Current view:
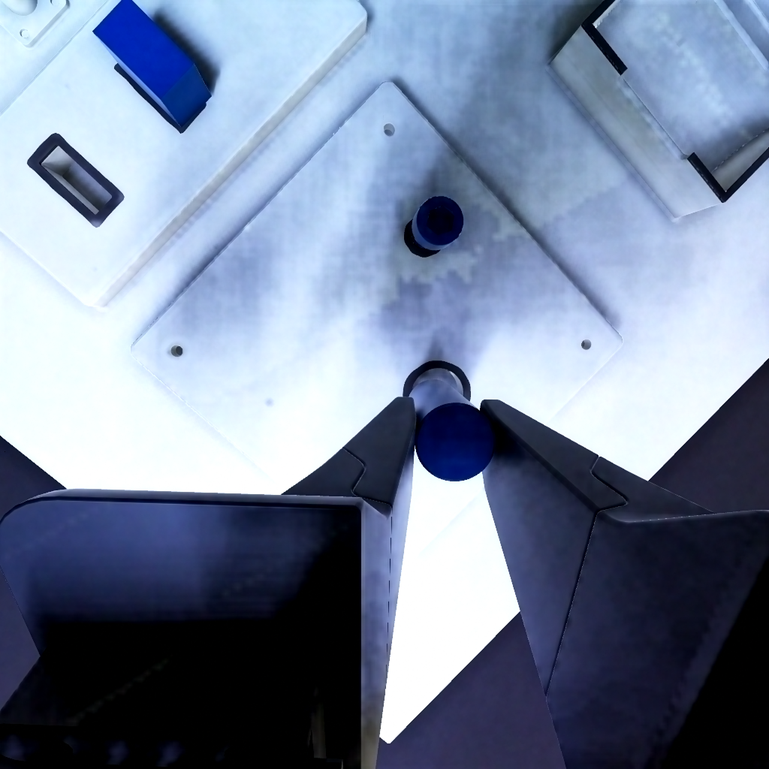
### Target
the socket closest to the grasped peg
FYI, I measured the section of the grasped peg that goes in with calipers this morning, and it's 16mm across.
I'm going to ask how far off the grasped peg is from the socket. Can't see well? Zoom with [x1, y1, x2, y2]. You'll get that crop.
[340, 300, 540, 500]
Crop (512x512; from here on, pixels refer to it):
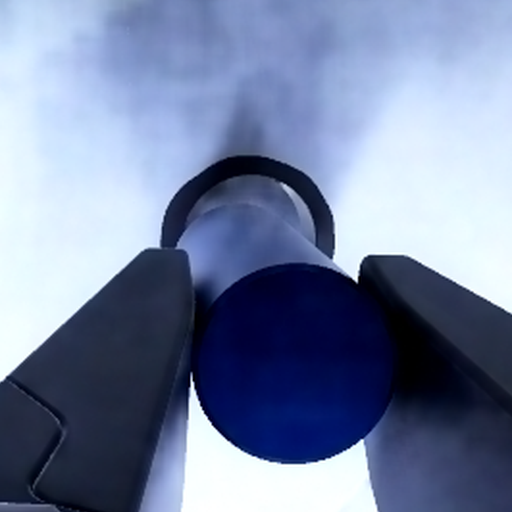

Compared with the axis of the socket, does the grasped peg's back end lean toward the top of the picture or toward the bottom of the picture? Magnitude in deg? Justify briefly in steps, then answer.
Leading end at (238, 269)
30 mm back along its center line: (265, 316)
If it were straight, that would be at (305, 321)
The difference has a component of 4.7 px toward the top of the picture
At about 10.43 px/mm, that's 4.7 / 10.43 = 0.5 mm
Its back end leans asin(0.5 / 30) = 1° that way, so its leading end points toward the bottom of the picture
Final answer: up, 1 degree

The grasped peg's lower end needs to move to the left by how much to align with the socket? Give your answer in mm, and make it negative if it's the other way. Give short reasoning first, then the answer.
Leading end at (238, 269), socket at (250, 243)
Gap along the axis ≈ 5.2 mm
Pushed straight in, it lands at (229, 262)
Its miss has a component of 20.1 px to the left
Scale that way ≈ 7.95 px/mm
Offset = 20.1 / 7.95 = 2.5 mm
Final answer: -2.5

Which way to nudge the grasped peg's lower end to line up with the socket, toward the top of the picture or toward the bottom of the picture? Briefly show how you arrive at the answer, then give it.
Leading end at (238, 269), socket at (250, 243)
Gap along the axis ≈ 5.2 mm
Pushed straight in, it lands at (229, 262)
Its miss has a component of 19.0 px toward the bottom of the picture
Scale that way ≈ 7.96 px/mm
Offset = 19.0 / 7.96 = 2.4 mm
Final answer: up

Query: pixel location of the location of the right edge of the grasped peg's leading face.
(305, 269)

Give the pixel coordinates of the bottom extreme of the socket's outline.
(249, 311)

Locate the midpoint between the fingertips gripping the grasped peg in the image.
(252, 305)

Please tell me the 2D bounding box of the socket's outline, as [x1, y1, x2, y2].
[182, 175, 317, 310]

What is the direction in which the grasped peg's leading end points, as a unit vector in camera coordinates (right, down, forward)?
[0.02, -0.10, 0.99]

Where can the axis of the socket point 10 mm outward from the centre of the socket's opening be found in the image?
(269, 255)

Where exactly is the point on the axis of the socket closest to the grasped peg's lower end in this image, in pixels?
(259, 249)
